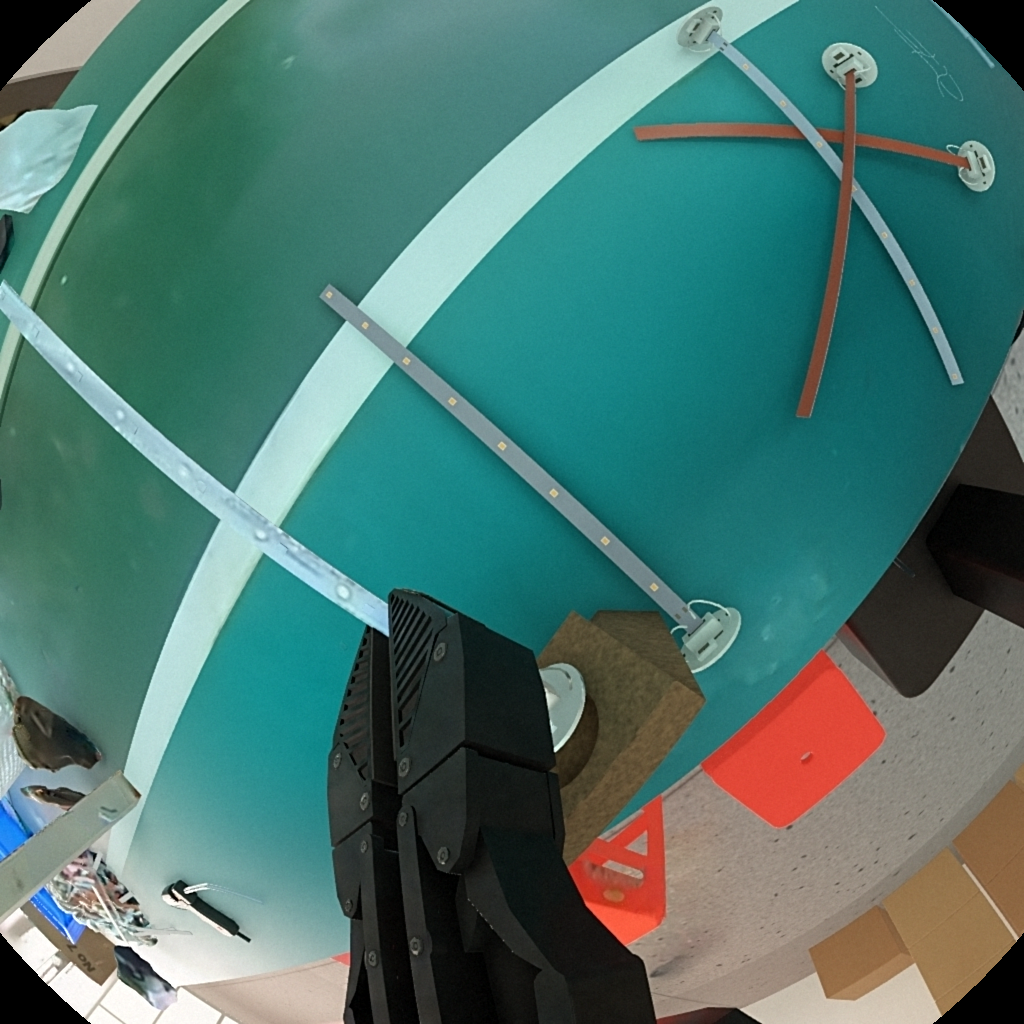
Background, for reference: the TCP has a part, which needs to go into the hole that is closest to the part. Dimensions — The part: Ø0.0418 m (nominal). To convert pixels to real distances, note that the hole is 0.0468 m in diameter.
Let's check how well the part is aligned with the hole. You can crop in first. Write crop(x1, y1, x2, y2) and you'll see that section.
crop(160, 460, 680, 980)
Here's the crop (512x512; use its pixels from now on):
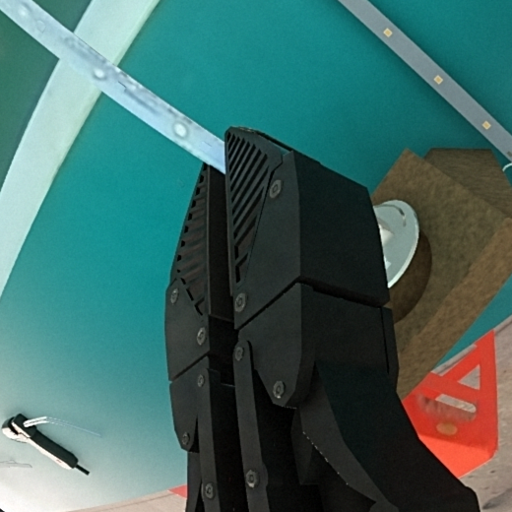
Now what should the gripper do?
Swing the part's back end 3 deg toward the bottom of the picture and 6 deg toward the viewer, pivoting on its leading end. Move the part 0.79 cm toward the bottom of the picture. Then slide it straight in.
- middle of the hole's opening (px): (384, 273)
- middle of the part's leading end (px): (379, 249)
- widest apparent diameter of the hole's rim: 115 px
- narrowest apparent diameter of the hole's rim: 79 px
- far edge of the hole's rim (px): (352, 257)
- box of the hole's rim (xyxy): [344, 220, 431, 329]
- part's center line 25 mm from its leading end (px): (330, 221)
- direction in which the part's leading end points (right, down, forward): [0.75, 0.60, 0.29]
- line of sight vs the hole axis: 48 deg
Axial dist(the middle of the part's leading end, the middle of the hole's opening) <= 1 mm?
no
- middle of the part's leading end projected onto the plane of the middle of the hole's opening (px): (393, 256)
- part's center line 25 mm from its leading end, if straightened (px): (331, 225)
